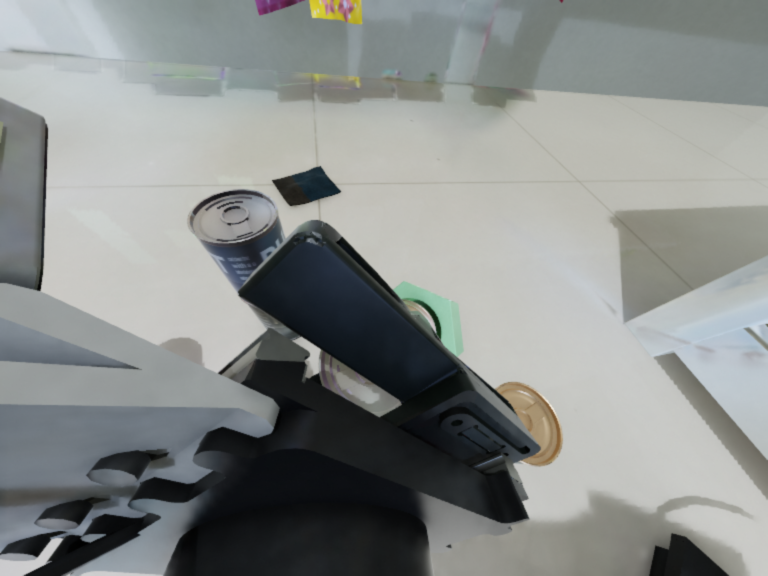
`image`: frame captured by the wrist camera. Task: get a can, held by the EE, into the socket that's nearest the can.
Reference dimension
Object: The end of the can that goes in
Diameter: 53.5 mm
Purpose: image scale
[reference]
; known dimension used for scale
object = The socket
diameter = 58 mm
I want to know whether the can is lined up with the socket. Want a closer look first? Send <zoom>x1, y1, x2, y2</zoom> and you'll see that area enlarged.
<zoom>340, 290, 480, 430</zoom>
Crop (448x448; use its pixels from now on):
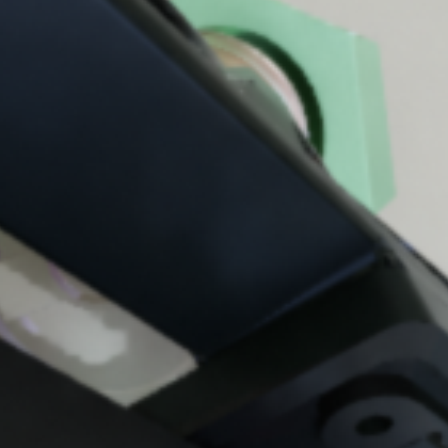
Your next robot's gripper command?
Swing the can's rear end 12 degrees up in the image and 5 degrees farther from the camera, pivoting on its leading end. Then guide it straight in.
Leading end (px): [201, 134]
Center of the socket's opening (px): [216, 132]
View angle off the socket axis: 21 degrees
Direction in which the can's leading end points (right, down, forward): [0.31, -0.08, 0.95]
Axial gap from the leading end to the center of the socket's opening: 0.0126 m
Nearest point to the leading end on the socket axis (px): [199, 135]
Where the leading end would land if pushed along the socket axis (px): [218, 131]
